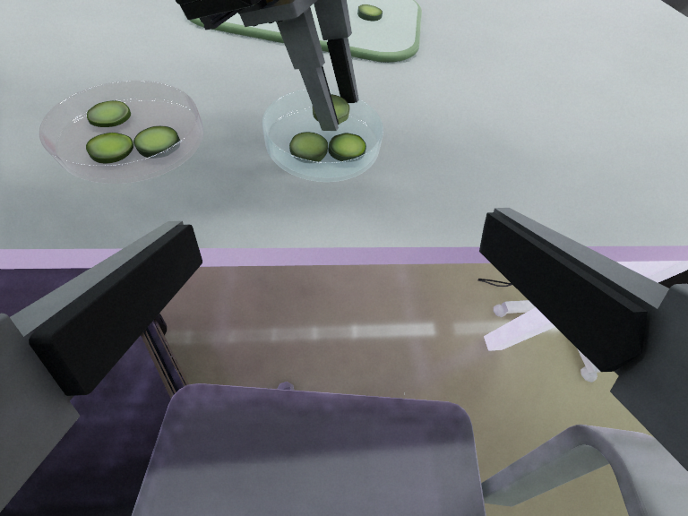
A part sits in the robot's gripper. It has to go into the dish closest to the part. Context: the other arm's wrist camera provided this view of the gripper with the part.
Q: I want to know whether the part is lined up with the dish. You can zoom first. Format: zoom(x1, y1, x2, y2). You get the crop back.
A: zoom(220, 0, 440, 220)
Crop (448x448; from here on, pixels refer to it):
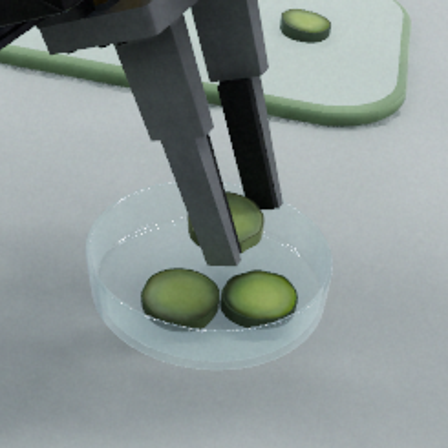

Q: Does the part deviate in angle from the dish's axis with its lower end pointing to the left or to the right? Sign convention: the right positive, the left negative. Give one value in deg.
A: 1

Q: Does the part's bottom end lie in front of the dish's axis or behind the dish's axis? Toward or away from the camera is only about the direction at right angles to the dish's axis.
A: Behind

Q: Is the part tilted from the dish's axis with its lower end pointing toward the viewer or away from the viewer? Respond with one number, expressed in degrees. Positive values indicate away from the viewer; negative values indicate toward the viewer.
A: 4

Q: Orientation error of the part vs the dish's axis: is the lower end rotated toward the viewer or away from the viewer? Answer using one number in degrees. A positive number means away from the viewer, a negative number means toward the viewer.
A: 4

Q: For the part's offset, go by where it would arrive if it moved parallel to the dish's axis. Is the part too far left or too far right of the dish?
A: right

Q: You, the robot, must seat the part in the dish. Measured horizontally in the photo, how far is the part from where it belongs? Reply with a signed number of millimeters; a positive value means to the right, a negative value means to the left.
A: +5.8 mm
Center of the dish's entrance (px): [211, 248]
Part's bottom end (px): [227, 228]
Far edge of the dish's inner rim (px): [215, 182]
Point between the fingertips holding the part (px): [245, 230]
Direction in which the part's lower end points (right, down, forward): [-0.07, 0.46, 0.88]
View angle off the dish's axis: 56 deg
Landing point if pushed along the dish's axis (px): [226, 233]
